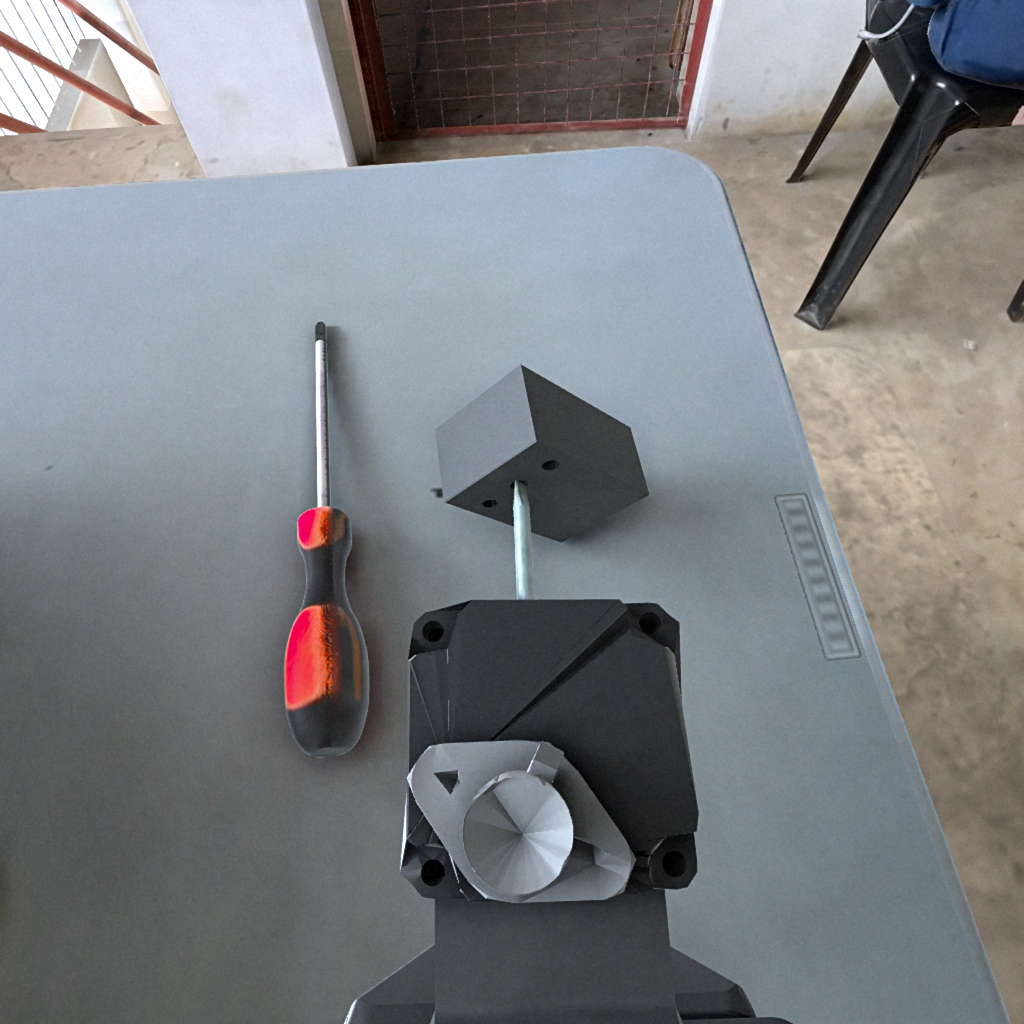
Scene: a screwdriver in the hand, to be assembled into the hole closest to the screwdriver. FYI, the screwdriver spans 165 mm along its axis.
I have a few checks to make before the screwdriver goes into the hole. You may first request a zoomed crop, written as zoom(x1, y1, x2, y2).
zoom(450, 430, 570, 550)
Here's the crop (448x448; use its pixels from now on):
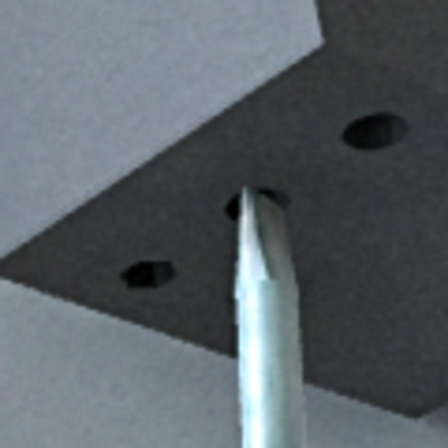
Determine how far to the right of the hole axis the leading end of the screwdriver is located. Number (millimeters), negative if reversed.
+0.6
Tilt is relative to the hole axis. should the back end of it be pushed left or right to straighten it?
right
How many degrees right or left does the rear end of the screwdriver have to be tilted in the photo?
6° right.
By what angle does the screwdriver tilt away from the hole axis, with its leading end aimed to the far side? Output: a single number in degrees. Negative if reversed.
+11
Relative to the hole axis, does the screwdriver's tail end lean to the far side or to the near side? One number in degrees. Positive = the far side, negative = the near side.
-11
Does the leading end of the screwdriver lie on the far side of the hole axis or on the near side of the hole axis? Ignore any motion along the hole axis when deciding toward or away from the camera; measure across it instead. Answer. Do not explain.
near side
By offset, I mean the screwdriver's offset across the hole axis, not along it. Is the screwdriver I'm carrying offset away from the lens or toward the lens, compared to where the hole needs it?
It's offset toward the lens.
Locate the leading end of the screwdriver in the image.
(262, 200)
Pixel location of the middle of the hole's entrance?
(257, 206)
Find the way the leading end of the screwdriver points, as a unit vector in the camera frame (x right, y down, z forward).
[-0.03, -0.78, 0.62]
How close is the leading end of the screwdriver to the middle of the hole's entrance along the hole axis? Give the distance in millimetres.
2.2 mm
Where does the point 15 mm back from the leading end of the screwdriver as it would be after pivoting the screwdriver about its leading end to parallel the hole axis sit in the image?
(287, 331)
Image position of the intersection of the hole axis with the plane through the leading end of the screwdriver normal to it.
(261, 224)
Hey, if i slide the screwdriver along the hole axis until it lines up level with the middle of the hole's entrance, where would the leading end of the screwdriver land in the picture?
(259, 181)
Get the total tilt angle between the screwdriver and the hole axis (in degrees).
12
